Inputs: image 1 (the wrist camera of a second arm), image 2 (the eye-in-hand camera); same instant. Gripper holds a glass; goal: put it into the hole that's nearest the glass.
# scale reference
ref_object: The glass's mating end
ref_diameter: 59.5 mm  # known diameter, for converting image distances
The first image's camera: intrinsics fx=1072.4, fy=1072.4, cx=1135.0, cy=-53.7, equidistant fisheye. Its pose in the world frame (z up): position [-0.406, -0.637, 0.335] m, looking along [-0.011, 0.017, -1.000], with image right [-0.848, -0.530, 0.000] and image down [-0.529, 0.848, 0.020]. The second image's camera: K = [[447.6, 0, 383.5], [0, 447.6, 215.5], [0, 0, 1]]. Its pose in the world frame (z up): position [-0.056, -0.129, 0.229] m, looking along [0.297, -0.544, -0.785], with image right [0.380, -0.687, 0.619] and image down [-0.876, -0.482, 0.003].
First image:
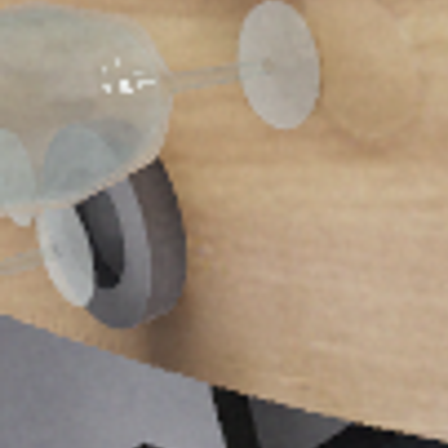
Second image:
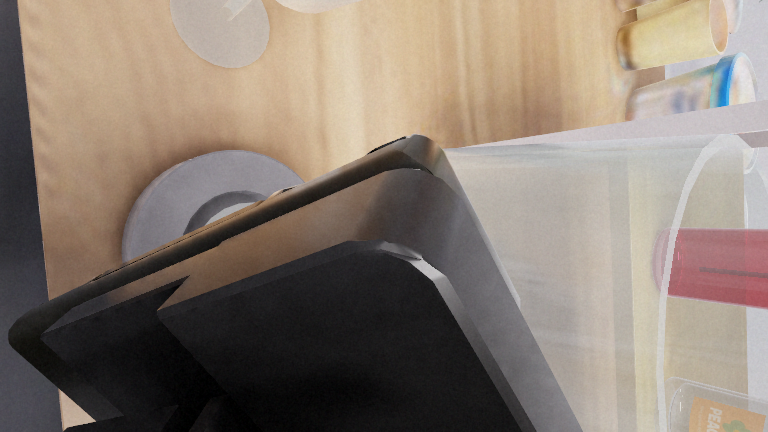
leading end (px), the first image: [64, 249]
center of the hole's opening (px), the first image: [91, 229]
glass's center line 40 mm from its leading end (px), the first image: [7, 266]
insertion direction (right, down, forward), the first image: [0.00, -0.02, 1.00]
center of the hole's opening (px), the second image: [243, 249]
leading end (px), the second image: [252, 261]
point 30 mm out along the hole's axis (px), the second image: [265, 252]
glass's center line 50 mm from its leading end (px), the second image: [297, 268]
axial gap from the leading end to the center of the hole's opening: 24.4 mm
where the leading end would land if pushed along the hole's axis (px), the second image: [235, 257]
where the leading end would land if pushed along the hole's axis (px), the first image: [97, 239]
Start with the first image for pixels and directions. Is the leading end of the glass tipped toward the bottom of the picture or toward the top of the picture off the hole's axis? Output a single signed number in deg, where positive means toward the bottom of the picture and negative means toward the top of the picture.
0.2
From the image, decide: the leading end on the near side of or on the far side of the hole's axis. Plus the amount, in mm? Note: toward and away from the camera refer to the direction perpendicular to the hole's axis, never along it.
near side, 2.7 mm
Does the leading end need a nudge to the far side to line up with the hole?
yes
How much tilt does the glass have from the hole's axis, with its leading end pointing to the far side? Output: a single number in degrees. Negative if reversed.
-1.3
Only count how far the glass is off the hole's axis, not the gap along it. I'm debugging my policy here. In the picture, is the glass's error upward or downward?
Downward
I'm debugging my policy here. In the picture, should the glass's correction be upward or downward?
Upward
